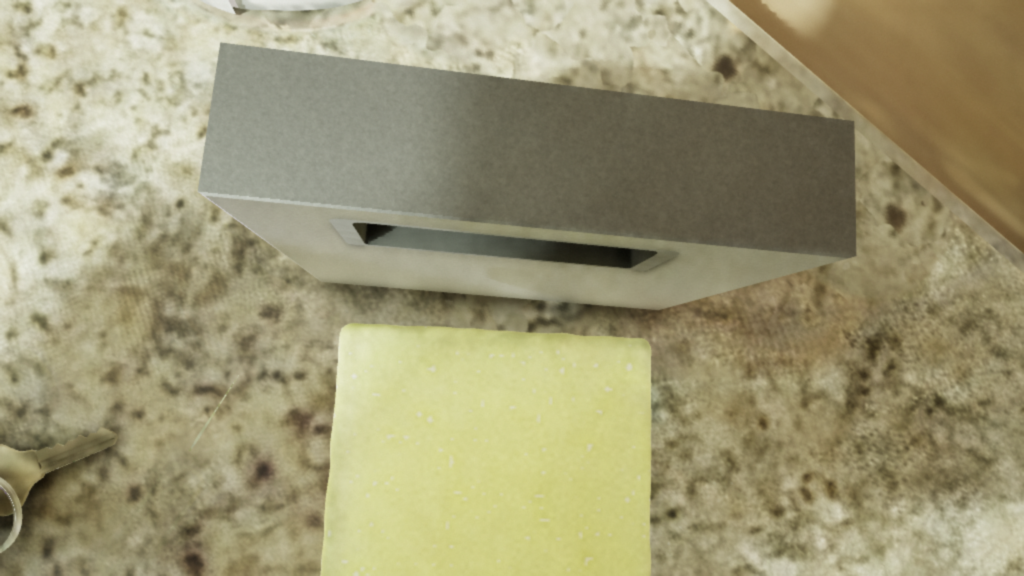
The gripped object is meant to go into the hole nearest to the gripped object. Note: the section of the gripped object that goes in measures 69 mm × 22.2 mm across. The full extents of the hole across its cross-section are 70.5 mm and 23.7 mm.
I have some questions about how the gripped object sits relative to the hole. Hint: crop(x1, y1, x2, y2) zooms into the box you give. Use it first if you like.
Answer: crop(150, 46, 680, 576)
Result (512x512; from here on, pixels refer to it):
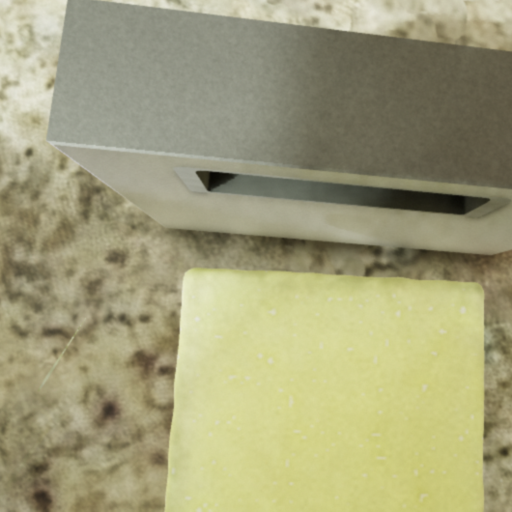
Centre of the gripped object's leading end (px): (334, 275)
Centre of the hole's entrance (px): (343, 194)
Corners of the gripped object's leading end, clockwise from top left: (183, 265), (484, 278), (462, 284), (204, 273)
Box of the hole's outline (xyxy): [194, 169, 494, 214]
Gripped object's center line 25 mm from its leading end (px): (330, 380)
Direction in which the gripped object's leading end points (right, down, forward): [0.04, -0.99, 0.15]
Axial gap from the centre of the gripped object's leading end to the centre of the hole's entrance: 20.7 mm
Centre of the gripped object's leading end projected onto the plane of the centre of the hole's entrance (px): (340, 193)
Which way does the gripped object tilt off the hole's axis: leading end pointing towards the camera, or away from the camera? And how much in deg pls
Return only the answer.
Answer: 0.5 degrees away
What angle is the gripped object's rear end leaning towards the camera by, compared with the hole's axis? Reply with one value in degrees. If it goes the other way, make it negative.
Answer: +0.5
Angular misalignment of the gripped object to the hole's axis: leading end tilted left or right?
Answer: Left
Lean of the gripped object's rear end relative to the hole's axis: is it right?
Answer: Yes
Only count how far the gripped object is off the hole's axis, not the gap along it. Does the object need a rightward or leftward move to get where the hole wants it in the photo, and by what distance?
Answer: Rightward, 0.7 mm
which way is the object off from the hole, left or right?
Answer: left
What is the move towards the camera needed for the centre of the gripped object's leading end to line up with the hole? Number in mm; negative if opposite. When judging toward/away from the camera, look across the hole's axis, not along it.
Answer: -1.8
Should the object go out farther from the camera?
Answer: Yes
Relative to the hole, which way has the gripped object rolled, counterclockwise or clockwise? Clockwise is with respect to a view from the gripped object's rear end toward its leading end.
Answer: Counterclockwise
